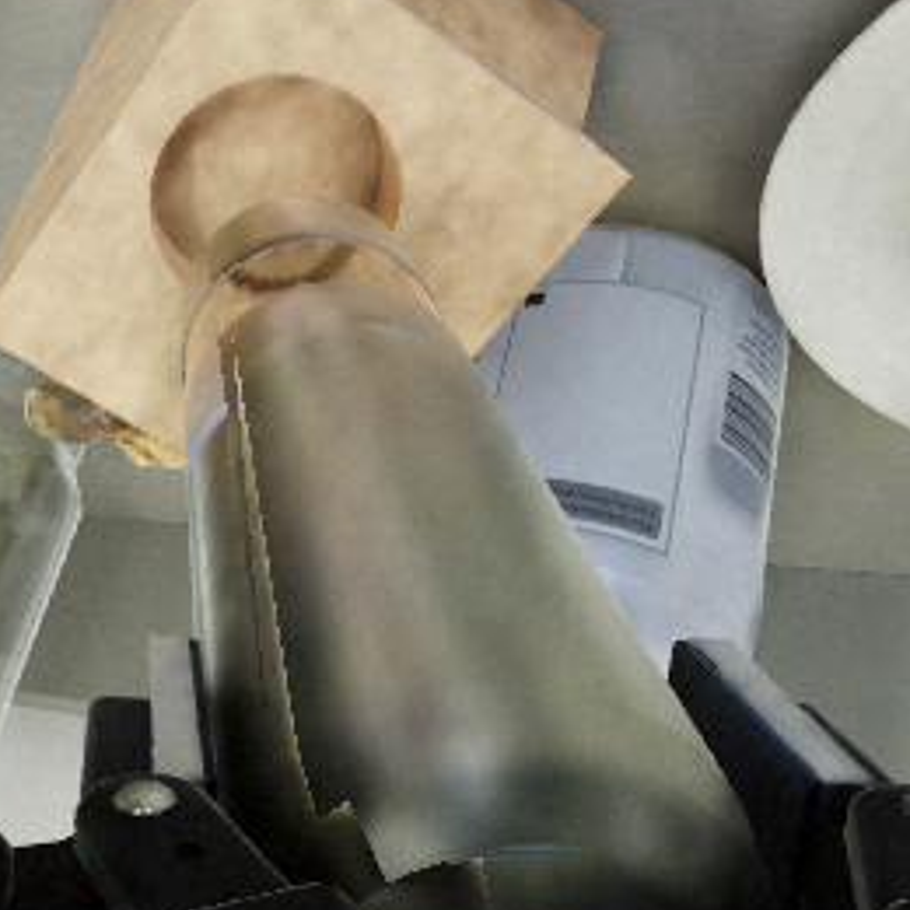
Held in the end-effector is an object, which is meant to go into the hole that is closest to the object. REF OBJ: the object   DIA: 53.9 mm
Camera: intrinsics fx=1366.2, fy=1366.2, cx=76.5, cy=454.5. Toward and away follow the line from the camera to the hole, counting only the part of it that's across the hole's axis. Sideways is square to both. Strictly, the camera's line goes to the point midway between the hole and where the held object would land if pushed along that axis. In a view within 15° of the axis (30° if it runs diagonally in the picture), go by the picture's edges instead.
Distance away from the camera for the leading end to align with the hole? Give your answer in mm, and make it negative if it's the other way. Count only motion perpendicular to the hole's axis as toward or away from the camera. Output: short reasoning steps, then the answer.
Leading end at [297, 310], hole at [274, 201]
Gap along the axis ≈ 10.5 mm
Pushed straight in, it lands at [292, 293]
Its miss has a component of 92.7 px further from the camera
Scale that way ≈ 4.07 px/mm
Offset = 92.7 / 4.07 = 22.8 mm
Answer: -22.8
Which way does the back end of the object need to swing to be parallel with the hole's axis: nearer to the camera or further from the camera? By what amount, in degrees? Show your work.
If it were straight, the object would be seen about 24° from end-on
It's seen about 19° from end-on
Its back end leans 24 - 19 = 5° nearer to the camera, so its leading end points further from the camera
Answer: 5° further
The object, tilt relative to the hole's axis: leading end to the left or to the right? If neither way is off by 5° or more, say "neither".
neither
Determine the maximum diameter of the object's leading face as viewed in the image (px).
241
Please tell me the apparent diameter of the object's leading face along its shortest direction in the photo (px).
223
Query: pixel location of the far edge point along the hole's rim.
[310, 310]
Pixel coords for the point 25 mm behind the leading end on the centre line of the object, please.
[308, 347]
